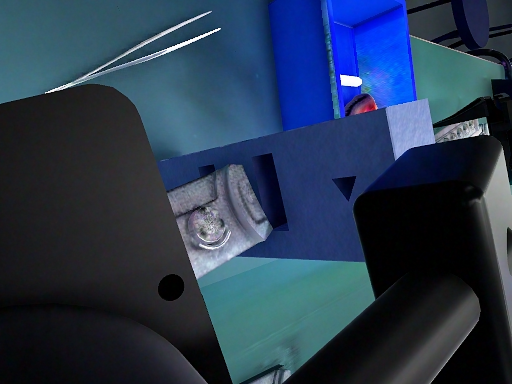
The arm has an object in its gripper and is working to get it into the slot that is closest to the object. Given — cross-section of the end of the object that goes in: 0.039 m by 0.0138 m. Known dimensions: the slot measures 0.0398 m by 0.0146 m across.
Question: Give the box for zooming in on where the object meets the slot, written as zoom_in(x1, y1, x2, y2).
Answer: zoom_in(170, 120, 320, 270)
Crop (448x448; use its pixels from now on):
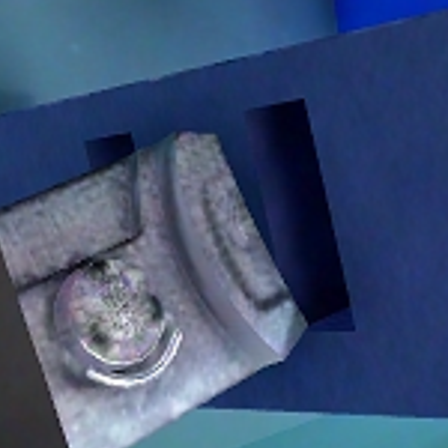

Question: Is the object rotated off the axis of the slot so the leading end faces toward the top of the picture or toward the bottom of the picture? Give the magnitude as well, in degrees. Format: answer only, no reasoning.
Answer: 5° up

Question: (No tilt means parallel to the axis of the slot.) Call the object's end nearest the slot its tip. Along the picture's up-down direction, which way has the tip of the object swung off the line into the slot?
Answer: Upward

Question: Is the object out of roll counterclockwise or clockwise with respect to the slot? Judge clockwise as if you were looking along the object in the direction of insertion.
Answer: Counterclockwise

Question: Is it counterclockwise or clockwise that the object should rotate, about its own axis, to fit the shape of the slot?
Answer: Clockwise

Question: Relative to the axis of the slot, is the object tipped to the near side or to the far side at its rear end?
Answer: Far side

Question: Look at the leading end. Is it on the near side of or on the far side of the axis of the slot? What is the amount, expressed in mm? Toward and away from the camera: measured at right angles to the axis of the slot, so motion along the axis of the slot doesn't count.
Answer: 0.3 mm to the far side

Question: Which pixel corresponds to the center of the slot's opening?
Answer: (298, 219)

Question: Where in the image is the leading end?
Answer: (237, 240)

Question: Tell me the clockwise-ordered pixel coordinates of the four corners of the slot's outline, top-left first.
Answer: (242, 110), (304, 98), (356, 331), (293, 332)

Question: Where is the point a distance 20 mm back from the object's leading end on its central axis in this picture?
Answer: (144, 287)

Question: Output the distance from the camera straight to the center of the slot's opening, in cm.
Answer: 21.6 cm

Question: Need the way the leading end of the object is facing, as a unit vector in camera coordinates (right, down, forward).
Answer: [0.70, -0.34, 0.63]

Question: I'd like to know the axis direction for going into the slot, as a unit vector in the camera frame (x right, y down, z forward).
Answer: [0.68, -0.24, 0.70]

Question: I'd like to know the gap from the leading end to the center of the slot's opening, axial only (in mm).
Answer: 14.7

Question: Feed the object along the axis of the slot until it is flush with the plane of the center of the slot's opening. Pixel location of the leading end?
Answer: (297, 219)

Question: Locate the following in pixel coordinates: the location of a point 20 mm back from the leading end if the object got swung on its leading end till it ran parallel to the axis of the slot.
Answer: (146, 274)
